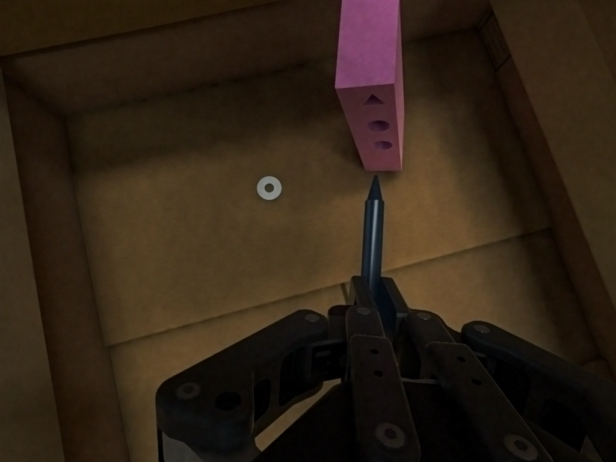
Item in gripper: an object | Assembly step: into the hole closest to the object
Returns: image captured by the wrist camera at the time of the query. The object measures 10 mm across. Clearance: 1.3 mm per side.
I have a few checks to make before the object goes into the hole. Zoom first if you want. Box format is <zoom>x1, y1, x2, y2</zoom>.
<zoom>330, 80, 490, 240</zoom>
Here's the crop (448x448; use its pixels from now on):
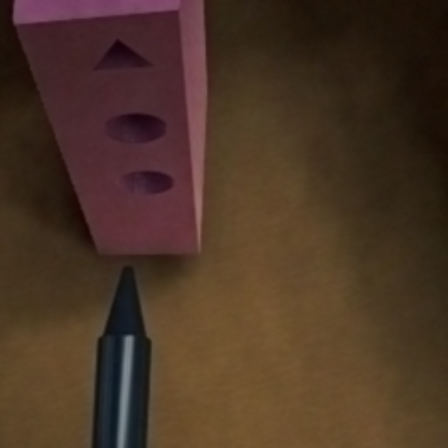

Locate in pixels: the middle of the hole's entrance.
(135, 128)

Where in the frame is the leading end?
(128, 266)

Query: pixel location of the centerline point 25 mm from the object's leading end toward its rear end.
(121, 397)

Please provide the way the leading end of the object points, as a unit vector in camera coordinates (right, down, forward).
[0.08, -0.98, 0.17]

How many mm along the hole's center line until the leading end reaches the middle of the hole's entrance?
30 mm

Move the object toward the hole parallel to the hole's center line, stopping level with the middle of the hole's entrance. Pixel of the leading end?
(136, 118)

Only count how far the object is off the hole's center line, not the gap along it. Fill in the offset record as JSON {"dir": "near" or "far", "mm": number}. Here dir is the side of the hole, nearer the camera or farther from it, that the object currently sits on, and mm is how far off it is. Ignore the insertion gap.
{"dir": "near", "mm": 4}

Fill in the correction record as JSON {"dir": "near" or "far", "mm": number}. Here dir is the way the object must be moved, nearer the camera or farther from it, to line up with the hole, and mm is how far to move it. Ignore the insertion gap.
{"dir": "far", "mm": 4}

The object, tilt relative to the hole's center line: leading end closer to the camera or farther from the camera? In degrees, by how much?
0°
